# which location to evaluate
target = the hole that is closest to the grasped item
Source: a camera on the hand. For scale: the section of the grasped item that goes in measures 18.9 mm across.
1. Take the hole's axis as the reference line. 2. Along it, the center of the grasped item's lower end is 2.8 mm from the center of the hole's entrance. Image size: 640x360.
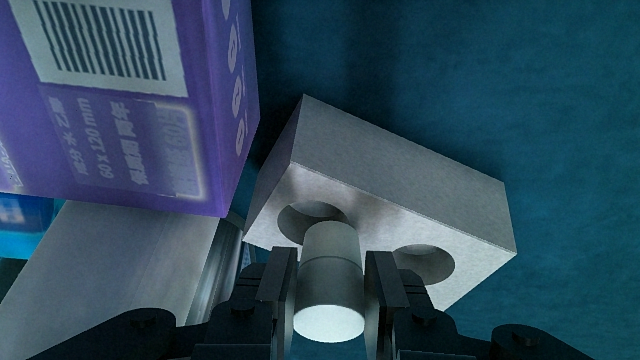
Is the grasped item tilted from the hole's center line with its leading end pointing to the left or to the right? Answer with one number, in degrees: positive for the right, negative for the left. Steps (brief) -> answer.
Leading end at [331, 237]
30 mm back along its center line: [328, 325]
If it were straight, that would be at [322, 323]
The difference has a component of 6.4 px to the right
At about 3.7 px/mm, that's 6.4 / 3.7 = 1.7 mm
Its rear end leans asin(1.7 / 30) = 3° that way, so its leading end points to the left
So: -3
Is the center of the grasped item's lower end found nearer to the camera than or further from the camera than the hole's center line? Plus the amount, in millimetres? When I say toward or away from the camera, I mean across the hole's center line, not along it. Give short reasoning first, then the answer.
Leading end at [331, 237], hole at [313, 225]
Gap along the axis ≈ 2.8 mm
Pushed straight in, it lands at [332, 230]
Its miss has a component of 2.9 px further from the camera
Scale that way ≈ 2.06 px/mm
Offset = 2.9 / 2.06 = 1.4 mm
So: further, 1.4 mm
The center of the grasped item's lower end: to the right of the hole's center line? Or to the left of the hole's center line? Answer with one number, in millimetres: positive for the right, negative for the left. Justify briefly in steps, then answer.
Leading end at [331, 237], hole at [313, 225]
Gap along the axis ≈ 2.8 mm
Pushed straight in, it lands at [332, 230]
Its miss has a component of 19.4 px to the right
Scale that way ≈ 3.22 px/mm
Offset = 19.4 / 3.22 = 6.0 mm
So: +6.0
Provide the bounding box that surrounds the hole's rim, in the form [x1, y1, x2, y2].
[277, 200, 349, 248]
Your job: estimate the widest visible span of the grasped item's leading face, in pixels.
55 px
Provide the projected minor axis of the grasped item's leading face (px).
34 px
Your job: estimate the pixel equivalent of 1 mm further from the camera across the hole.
2.1
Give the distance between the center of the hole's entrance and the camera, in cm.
17.2 cm
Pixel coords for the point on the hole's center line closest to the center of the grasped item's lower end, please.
[312, 232]
